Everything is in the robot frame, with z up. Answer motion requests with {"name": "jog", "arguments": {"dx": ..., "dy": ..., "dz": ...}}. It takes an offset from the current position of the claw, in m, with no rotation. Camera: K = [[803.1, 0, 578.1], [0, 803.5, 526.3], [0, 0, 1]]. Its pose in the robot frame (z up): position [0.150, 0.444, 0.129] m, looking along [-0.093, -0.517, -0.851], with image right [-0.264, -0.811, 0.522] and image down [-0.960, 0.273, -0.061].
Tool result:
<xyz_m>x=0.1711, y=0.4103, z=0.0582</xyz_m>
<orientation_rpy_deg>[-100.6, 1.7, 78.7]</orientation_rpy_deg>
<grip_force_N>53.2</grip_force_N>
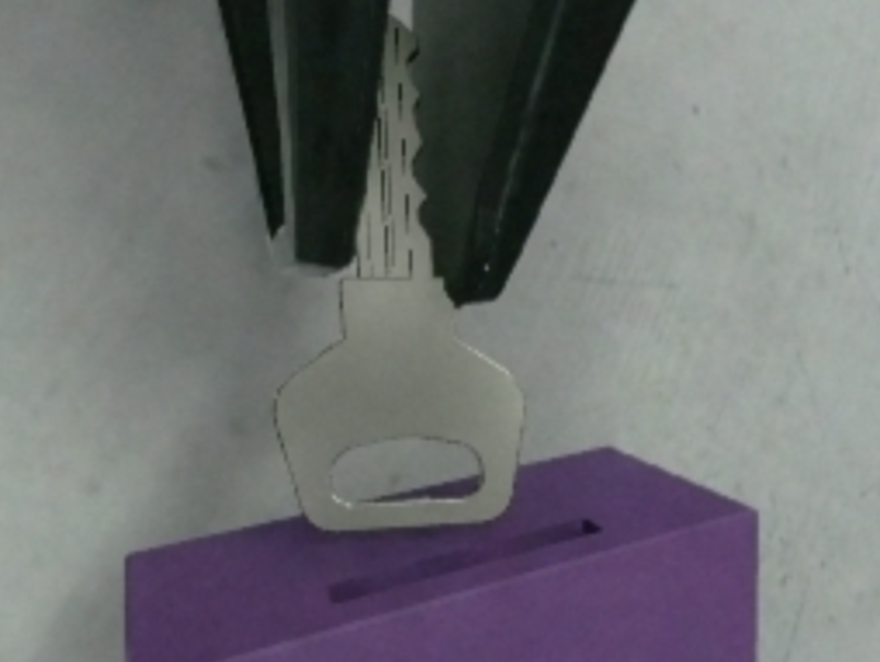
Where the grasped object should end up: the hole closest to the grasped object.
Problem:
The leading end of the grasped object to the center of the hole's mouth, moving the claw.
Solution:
{"name": "jog", "arguments": {"dx": -0.0042, "dy": -0.0022, "dz": 0.0079}}
